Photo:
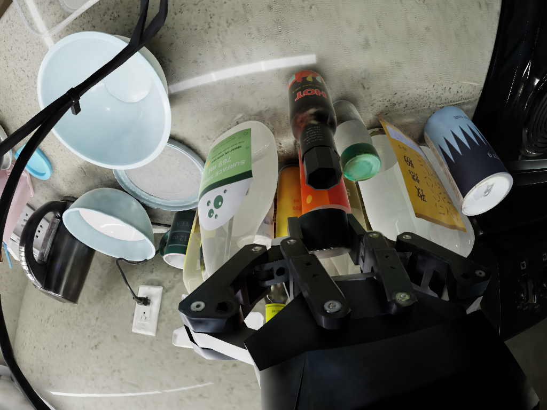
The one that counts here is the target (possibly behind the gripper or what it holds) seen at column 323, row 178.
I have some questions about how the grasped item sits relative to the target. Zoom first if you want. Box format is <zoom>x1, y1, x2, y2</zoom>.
<zoom>240, 100, 400, 260</zoom>
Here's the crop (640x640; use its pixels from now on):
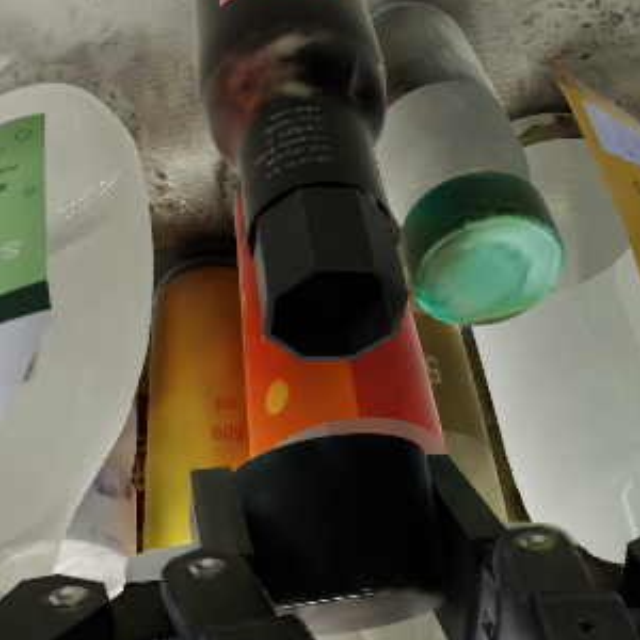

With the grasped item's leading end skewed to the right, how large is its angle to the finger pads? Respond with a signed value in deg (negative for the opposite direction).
-1

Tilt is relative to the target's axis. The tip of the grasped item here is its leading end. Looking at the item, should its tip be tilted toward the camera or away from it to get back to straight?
away

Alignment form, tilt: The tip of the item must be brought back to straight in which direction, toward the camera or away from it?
The tip must be brought back 13° away from the camera.
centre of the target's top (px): (335, 316)
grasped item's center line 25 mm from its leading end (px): (346, 614)
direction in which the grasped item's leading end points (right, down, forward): [-0.06, -0.92, 0.39]
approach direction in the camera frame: [0.00, -0.81, 0.58]
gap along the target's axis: 33.6 mm
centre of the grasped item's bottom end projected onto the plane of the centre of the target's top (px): (306, 322)
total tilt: 13°
